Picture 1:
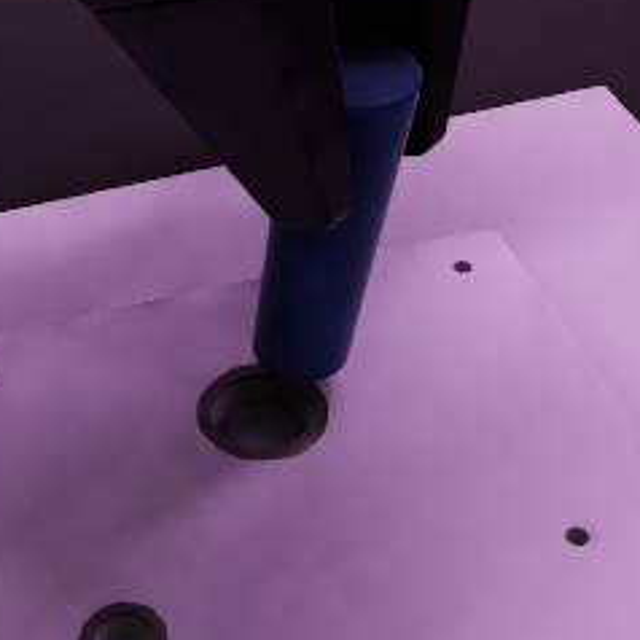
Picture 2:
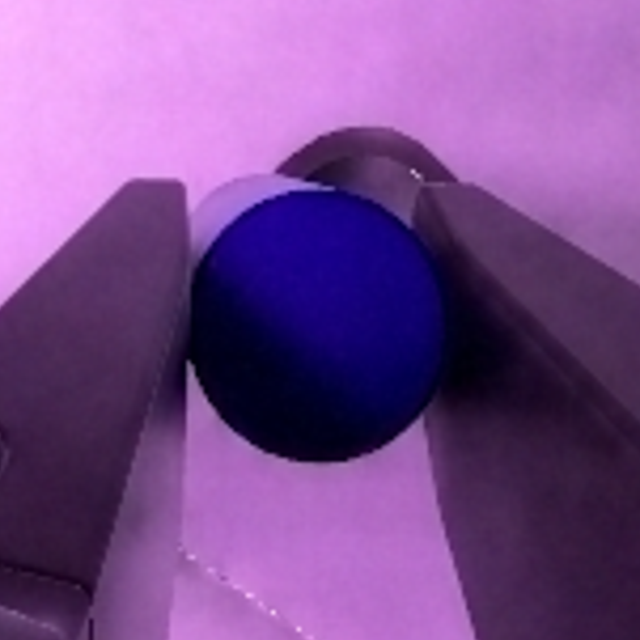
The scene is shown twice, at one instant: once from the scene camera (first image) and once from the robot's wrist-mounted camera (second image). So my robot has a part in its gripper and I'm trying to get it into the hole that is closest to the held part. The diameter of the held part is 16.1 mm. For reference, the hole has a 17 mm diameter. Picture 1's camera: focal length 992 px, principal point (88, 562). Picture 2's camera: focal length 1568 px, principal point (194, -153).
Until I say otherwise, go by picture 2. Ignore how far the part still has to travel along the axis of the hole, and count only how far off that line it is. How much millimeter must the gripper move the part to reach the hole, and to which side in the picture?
10 mm to the right

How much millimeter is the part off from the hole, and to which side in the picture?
10 mm to the left

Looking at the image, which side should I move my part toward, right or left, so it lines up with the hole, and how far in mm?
Right, 10 mm

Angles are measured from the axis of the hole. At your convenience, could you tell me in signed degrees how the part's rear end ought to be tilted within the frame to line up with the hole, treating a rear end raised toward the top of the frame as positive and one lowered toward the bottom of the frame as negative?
-5°
